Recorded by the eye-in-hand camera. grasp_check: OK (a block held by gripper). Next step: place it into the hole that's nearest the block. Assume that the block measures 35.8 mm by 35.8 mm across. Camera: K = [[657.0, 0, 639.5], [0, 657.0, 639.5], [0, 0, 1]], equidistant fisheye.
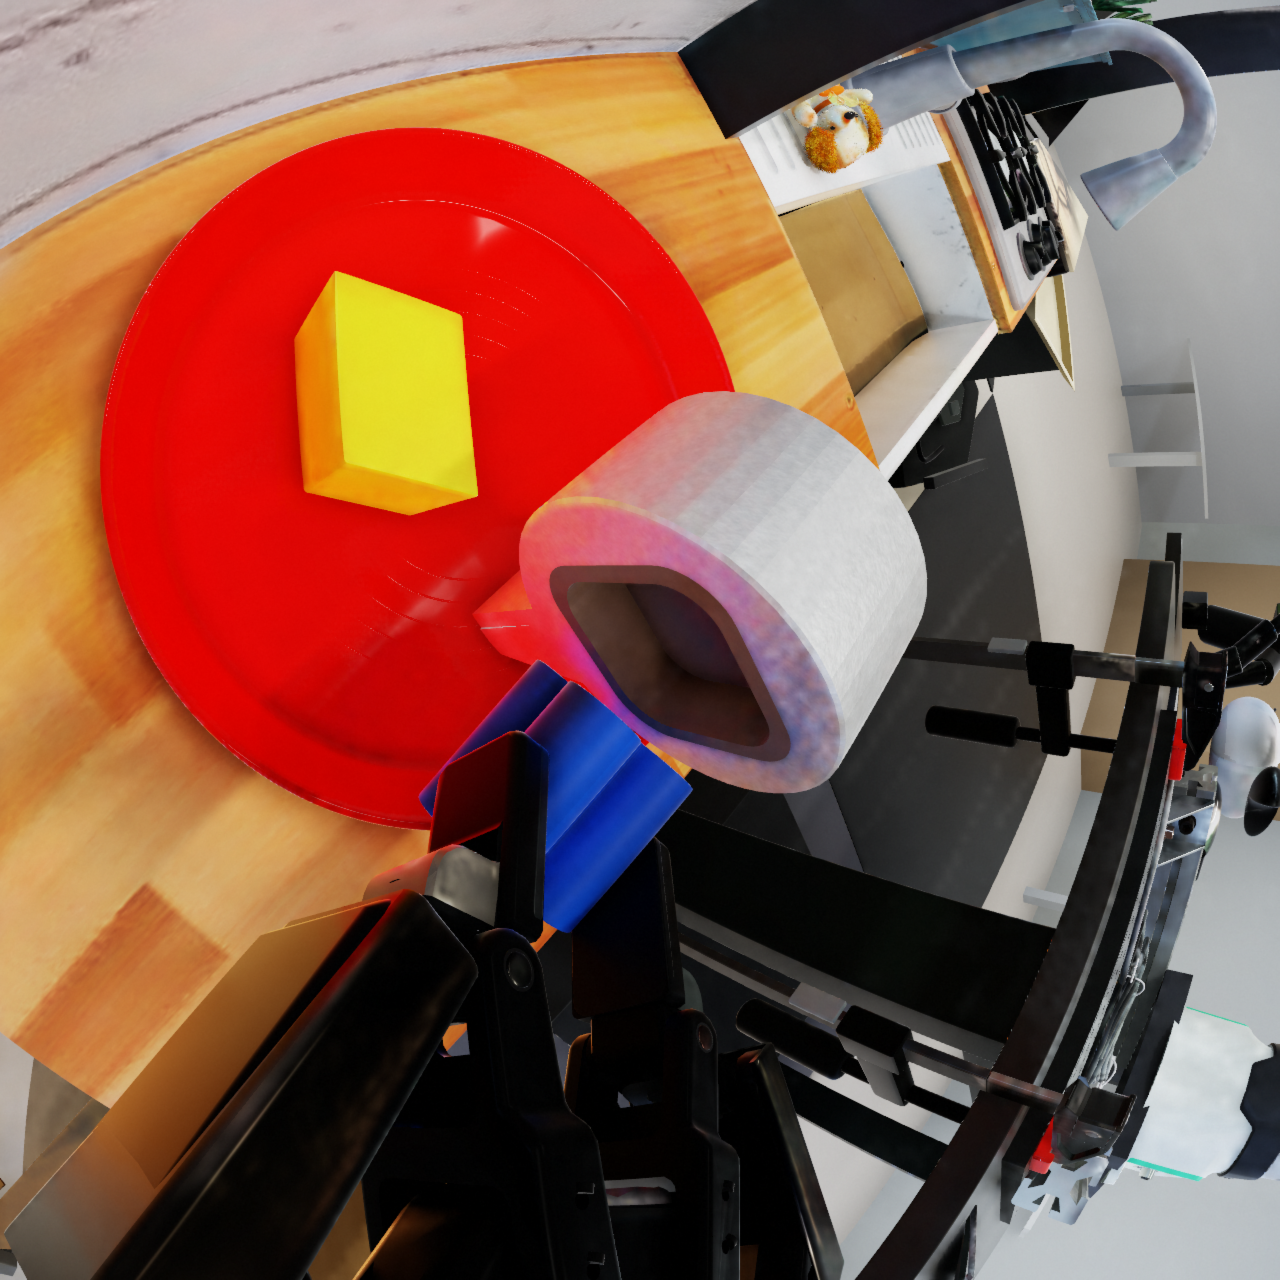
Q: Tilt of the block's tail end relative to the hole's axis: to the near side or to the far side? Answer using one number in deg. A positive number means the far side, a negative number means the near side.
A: 16
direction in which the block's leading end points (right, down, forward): [0.64, -0.74, 0.20]
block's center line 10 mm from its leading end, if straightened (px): [583, 758]
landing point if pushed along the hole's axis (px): [634, 699]
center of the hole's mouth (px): [664, 665]
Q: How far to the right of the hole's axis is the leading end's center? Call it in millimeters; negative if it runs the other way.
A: -0.2
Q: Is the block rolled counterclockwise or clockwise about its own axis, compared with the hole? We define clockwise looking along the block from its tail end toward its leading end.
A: counterclockwise
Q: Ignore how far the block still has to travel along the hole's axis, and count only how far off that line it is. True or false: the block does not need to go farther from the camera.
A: True
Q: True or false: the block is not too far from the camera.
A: False
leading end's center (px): [613, 723]
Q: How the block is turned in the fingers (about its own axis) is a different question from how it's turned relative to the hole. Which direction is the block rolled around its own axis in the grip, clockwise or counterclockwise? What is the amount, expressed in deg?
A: counterclockwise, 4 degrees
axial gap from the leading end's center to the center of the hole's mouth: 7.4 mm
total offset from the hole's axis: 21.0 mm
